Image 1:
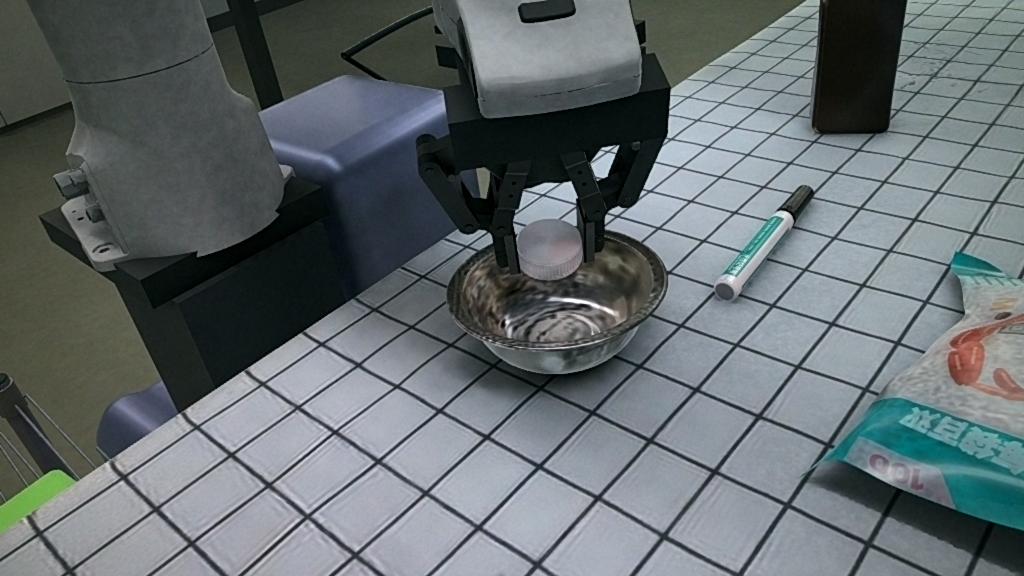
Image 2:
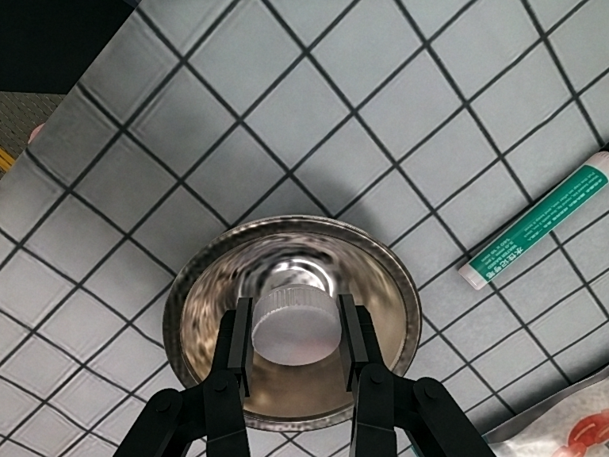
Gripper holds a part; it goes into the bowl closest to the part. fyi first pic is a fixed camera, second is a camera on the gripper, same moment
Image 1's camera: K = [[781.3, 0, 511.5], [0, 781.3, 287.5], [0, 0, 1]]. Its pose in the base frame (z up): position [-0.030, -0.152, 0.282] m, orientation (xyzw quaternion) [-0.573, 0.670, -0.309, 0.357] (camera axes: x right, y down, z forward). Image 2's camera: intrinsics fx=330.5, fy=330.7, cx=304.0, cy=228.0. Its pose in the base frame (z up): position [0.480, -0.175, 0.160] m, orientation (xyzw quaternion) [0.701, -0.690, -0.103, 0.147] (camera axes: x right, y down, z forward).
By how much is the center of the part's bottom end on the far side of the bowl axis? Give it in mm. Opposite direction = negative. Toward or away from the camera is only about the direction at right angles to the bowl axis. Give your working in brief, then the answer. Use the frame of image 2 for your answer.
Image 2: leading end at (295, 314), bowl at (296, 337)
Image 1: leading end at (549, 257), bowl at (555, 279)
Let g be the gap along the axis, d the offset away from image 2's camera, and s the offset to the right in image 2
s ≈ 0.1 mm
In image 2 it looks -10.6 mm out along the axis: 0.62 g + 0.78 d = -10.6
In image 1 it looks 14.5 mm out along the axis: 0.83 g - 0.55 d + 0.08 s = 14.5
Solving: g = 5.5 mm, d = -18.0 mm
Answer: -18.0
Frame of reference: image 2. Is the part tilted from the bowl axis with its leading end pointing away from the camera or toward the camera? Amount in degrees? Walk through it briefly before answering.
If it were straight, the part would be seen about 35° from end-on
It's seen about 48° from end-on
Its tail end leans 48 - 35 = 13° away from the camera, so its leading end points toward the camera
Answer: toward, 13°
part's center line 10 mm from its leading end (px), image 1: (548, 245)
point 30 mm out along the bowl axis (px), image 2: (299, 382)
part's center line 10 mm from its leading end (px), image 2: (296, 331)
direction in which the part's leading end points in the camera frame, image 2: [-0.06, -0.56, 0.83]
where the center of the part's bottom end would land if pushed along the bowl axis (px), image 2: (295, 307)
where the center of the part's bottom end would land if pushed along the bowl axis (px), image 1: (550, 264)
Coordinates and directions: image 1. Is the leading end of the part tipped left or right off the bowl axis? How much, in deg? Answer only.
left, 2°
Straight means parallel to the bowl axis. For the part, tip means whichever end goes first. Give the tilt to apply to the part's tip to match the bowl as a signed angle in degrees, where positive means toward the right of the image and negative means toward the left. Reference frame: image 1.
+2°
